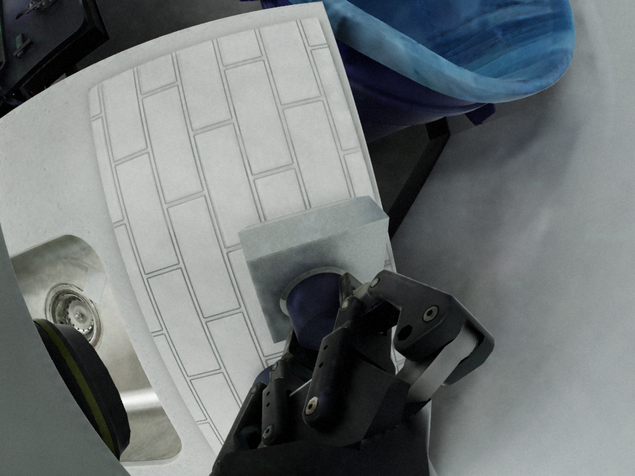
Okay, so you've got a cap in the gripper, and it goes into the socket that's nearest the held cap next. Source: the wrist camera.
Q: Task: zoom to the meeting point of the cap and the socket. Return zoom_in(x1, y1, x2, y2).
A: zoom_in(250, 240, 400, 390)
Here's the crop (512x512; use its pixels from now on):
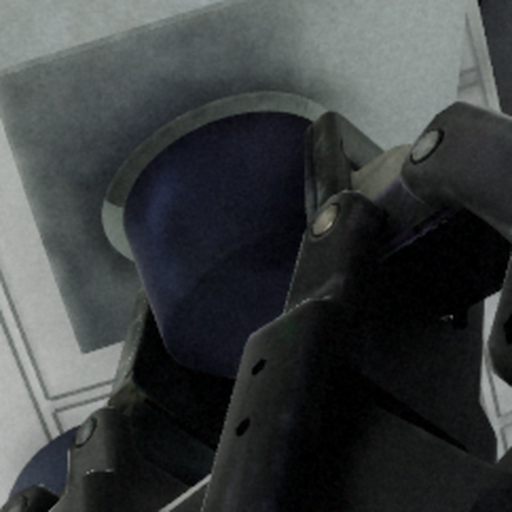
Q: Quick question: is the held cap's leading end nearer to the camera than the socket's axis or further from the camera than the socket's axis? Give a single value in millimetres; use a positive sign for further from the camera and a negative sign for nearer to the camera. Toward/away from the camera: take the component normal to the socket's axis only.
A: 1
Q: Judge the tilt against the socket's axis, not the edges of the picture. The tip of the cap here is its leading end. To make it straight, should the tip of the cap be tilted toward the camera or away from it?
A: The tip should be tilted 3° toward the camera.
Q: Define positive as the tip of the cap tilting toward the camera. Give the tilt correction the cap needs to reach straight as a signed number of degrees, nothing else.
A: 3
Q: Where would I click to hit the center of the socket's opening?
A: [225, 187]
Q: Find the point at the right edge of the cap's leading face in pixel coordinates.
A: [335, 144]
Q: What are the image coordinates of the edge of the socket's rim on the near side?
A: [187, 112]
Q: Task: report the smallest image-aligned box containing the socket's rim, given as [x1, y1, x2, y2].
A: [102, 91, 341, 269]
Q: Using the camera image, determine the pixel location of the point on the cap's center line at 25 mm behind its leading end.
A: [279, 296]
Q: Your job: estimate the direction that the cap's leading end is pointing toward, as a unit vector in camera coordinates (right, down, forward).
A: [-0.32, -0.58, 0.75]
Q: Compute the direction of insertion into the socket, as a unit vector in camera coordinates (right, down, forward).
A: [-0.36, -0.60, 0.71]
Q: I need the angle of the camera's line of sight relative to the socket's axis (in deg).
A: 53°
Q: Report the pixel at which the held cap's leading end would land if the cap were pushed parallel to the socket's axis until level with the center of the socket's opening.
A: [229, 188]
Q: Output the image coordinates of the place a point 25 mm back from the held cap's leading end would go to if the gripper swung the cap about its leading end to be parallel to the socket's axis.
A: [284, 297]
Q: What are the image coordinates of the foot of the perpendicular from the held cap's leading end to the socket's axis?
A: [227, 192]
